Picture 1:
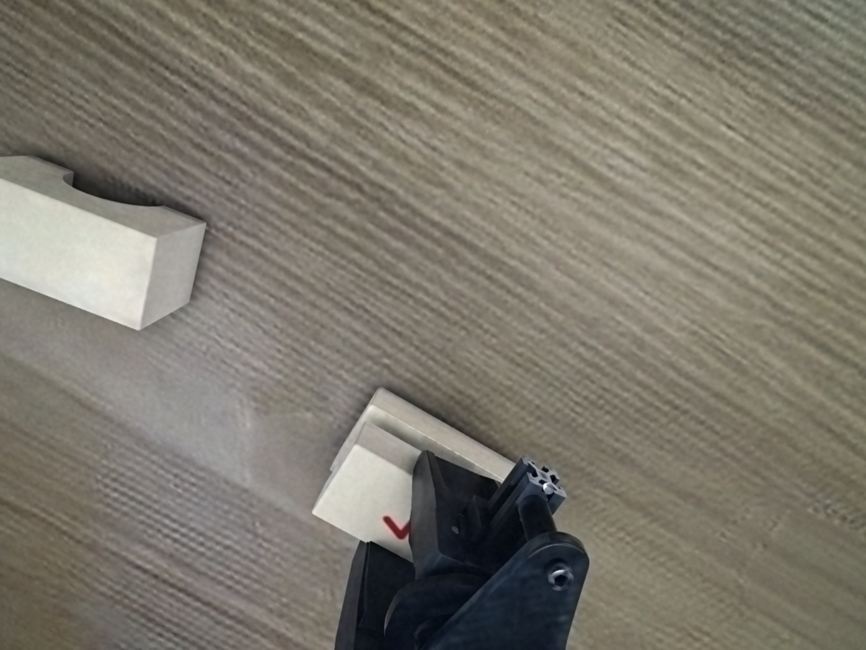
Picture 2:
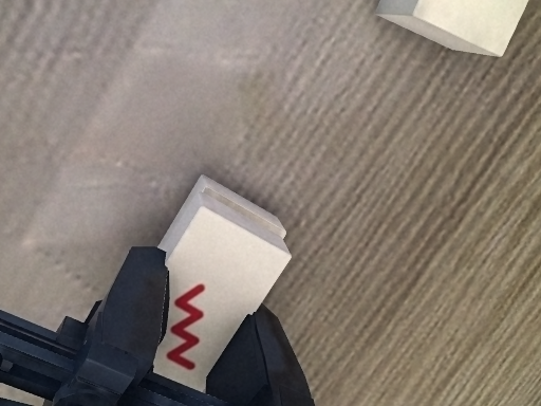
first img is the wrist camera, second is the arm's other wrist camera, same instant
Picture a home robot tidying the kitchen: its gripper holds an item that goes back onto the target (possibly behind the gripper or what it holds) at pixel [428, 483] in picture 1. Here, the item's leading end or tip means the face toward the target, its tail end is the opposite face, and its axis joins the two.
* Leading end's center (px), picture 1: (424, 498)
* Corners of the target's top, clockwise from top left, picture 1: (369, 402), (533, 496), (484, 559), (327, 471)
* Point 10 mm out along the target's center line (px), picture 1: (424, 501)
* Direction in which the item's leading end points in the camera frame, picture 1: [0.11, -0.33, 0.94]
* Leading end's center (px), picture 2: (188, 296)
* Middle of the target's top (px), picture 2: (197, 292)
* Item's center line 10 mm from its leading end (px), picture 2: (190, 312)
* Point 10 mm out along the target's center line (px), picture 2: (199, 306)
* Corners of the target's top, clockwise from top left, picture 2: (205, 184), (290, 231), (189, 389), (103, 352)
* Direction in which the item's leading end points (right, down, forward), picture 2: [-0.17, -0.30, 0.94]
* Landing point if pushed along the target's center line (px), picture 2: (188, 290)
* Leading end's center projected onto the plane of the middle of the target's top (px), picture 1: (426, 490)

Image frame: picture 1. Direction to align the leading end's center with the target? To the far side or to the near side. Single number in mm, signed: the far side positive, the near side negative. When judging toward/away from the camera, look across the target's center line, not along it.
-2.9

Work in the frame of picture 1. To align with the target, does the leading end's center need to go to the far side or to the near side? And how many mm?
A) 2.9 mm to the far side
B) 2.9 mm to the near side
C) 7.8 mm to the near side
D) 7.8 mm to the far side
B

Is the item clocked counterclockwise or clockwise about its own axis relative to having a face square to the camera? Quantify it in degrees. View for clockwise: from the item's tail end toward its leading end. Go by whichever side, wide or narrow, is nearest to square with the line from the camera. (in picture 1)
Clockwise, 20°

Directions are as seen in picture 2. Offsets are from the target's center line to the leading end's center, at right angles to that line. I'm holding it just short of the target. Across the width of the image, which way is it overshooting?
To the left.
